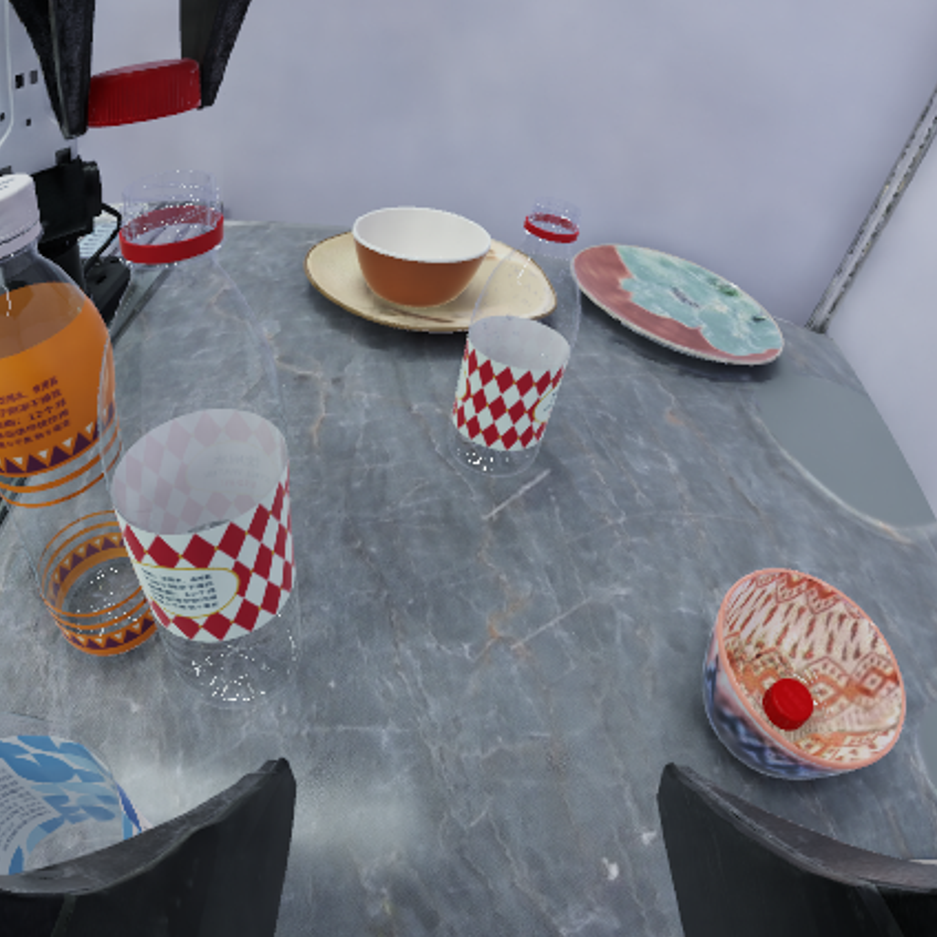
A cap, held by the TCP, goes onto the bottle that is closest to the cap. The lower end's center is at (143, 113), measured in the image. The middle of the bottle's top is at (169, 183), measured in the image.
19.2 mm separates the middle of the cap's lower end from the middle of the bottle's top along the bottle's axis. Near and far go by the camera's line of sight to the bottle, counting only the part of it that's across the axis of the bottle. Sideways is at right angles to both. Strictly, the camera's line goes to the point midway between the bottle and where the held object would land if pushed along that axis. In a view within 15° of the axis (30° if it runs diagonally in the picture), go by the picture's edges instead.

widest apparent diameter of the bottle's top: 95 px
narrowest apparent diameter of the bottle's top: 27 px
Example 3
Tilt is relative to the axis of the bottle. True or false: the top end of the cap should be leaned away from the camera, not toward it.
False
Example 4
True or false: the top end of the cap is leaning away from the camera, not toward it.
True
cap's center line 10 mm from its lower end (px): (142, 76)
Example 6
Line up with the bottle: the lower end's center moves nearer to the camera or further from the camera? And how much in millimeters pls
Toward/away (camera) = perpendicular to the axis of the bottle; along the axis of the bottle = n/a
5.6 mm nearer
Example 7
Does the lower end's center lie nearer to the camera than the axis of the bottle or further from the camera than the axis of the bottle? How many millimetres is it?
5.6 mm further
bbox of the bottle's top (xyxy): [122, 168, 215, 200]
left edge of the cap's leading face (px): (86, 124)
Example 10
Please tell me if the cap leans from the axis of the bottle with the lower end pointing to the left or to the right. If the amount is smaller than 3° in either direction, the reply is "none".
none
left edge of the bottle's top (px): (121, 191)
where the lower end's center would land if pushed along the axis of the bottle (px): (146, 181)
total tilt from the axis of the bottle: 4°
